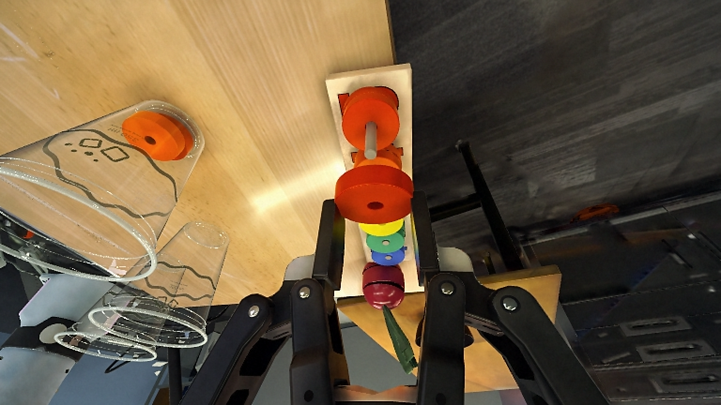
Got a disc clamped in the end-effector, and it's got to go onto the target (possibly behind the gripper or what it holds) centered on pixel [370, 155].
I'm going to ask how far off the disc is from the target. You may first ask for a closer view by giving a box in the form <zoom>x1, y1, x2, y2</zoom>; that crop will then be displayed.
<zoom>310, 130, 440, 260</zoom>
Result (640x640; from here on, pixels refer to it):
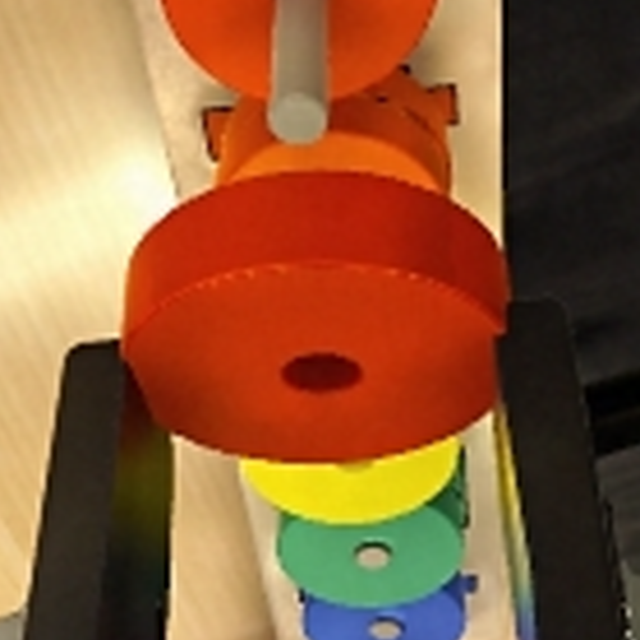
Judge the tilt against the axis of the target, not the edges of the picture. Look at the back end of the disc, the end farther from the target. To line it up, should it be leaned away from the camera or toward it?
Toward it
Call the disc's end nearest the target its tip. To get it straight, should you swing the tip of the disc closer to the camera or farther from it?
farther
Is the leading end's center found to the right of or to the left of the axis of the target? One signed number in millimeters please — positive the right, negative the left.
2.1
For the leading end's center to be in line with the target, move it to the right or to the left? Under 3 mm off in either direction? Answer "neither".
neither
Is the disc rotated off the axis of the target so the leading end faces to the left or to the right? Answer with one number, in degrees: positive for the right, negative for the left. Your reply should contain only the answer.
-1
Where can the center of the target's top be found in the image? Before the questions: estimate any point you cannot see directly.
(298, 122)
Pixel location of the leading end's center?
(315, 287)
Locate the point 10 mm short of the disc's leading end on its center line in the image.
(316, 377)
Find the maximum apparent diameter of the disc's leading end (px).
381 px
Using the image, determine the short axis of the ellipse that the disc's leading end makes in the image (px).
215 px
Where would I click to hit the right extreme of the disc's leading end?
(505, 287)
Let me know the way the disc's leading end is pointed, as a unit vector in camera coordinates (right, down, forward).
[0.02, -0.86, 0.51]
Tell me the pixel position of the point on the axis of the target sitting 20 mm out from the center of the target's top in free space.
(294, 235)
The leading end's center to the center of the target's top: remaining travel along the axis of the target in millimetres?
27.8 mm
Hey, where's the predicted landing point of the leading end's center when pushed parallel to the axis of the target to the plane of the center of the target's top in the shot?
(317, 122)
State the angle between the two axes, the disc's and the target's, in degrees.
15 degrees
